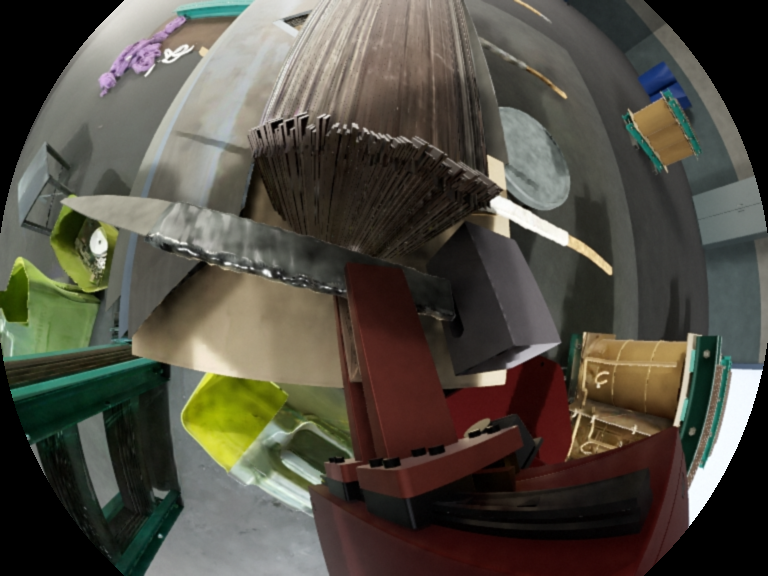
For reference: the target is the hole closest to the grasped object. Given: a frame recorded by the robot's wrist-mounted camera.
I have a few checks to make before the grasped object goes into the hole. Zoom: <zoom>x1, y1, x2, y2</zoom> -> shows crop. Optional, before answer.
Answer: <zoom>290, 160, 520, 390</zoom>
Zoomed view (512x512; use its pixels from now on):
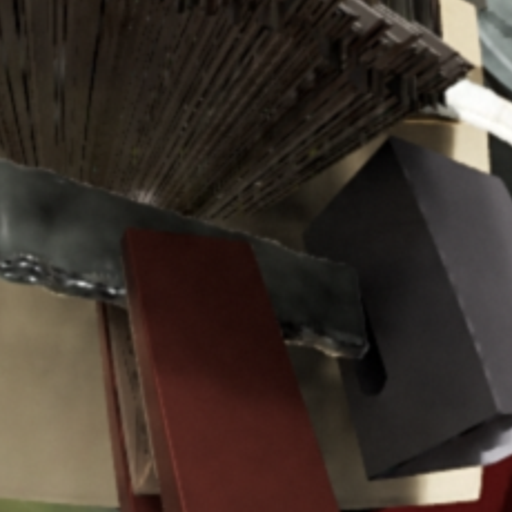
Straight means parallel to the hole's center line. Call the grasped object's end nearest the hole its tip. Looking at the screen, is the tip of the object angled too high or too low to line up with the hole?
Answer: Too low
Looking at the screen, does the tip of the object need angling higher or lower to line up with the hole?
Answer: Higher
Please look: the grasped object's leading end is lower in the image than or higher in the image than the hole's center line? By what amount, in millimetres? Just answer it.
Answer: 6.7 mm higher
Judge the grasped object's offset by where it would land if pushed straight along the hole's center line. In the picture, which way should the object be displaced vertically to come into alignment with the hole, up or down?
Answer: Down
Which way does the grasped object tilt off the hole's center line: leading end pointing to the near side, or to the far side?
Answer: near side
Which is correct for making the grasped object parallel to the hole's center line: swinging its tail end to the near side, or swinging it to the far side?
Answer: near side
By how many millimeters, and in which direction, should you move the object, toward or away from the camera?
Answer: 2.2 mm away from the camera
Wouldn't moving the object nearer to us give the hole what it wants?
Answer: No
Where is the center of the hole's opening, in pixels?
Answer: x=361, y=345
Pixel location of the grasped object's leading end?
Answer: x=358, y=313
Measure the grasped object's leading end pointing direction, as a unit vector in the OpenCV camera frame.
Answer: [0.91, 0.25, 0.34]
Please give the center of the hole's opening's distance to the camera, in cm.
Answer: 13.0 cm
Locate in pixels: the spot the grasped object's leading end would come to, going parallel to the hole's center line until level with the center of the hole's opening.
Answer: x=371, y=314
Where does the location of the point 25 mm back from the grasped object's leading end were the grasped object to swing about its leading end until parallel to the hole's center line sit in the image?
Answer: x=257, y=301
